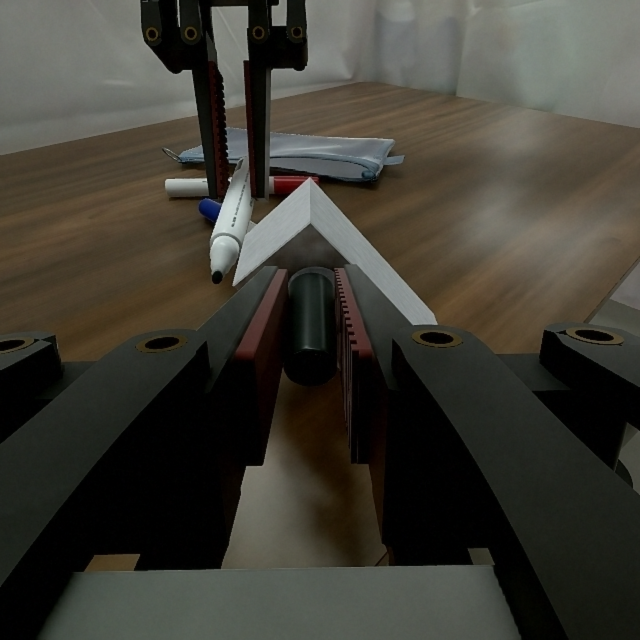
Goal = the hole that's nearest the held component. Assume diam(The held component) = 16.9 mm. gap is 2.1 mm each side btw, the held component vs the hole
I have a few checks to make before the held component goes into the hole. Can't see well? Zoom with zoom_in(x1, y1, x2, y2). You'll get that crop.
zoom_in(240, 220, 420, 400)
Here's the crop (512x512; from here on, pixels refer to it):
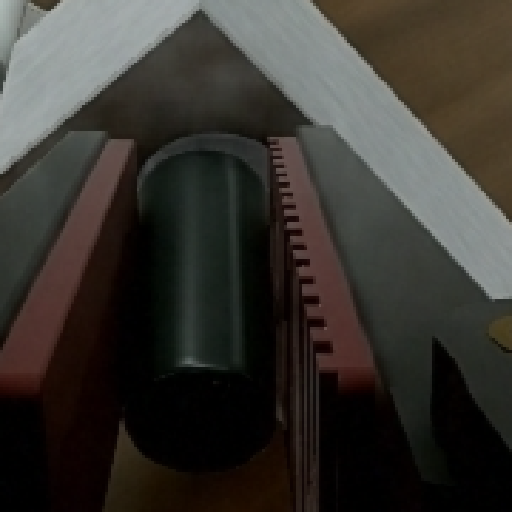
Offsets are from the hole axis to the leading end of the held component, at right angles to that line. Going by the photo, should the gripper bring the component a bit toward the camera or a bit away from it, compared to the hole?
A bit away from the camera, 2.4 mm.
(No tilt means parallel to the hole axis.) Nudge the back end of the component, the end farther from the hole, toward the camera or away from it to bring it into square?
Away from it
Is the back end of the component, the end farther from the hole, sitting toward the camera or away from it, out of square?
Toward the camera
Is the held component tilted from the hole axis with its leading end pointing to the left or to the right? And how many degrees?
Right, 1°
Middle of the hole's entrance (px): (214, 201)
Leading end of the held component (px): (203, 205)
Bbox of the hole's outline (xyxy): [132, 132, 296, 264]
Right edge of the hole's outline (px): (296, 200)
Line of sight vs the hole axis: 37°
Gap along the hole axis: 4.0 mm
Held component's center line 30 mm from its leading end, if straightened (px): (204, 379)
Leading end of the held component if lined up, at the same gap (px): (215, 220)
